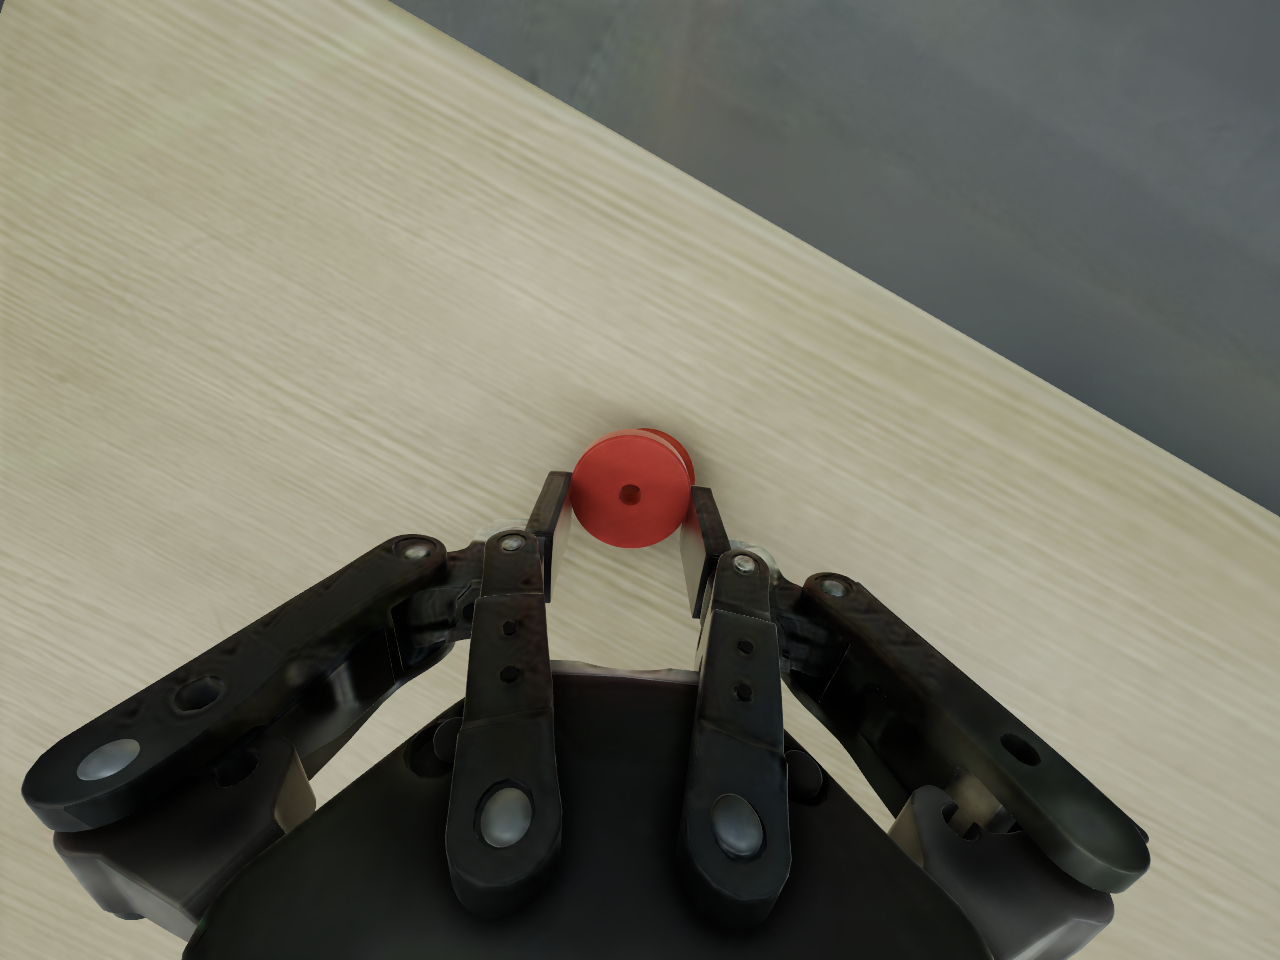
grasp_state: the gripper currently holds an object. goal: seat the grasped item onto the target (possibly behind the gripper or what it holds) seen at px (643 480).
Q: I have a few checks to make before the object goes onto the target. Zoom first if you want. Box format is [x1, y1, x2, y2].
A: [520, 370, 760, 610]
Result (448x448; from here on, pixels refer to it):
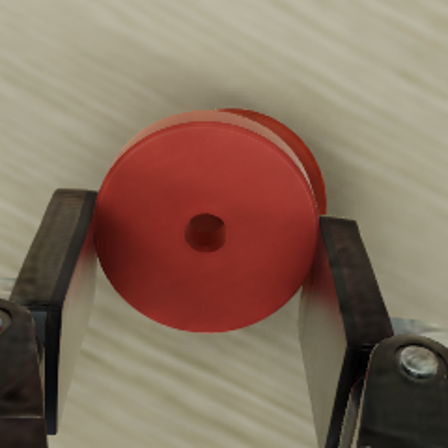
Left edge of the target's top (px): [133, 205]
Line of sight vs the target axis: 7.0 degrees
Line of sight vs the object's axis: 18.9 degrees
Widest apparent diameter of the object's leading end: 214 px
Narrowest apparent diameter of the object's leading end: 200 px
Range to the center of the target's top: 16.4 cm

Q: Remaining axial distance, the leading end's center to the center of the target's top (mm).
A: Unclear when looking along the axis: about 8 to 25 mm. A look from the side would help.

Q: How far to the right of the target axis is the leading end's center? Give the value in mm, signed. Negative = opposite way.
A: -3.5

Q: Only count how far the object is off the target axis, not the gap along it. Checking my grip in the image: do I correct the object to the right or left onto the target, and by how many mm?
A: Right, 3.5 mm
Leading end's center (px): [207, 213]
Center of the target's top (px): [230, 205]

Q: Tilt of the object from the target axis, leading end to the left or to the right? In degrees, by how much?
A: Left, 2.2 degrees
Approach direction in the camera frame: [0.04, -0.12, 0.99]
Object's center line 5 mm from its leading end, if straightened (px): [205, 217]
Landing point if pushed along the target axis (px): [211, 202]

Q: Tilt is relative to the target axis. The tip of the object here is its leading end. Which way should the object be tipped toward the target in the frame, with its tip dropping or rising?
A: dropping
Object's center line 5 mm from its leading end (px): [206, 223]
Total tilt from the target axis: 11.8 degrees
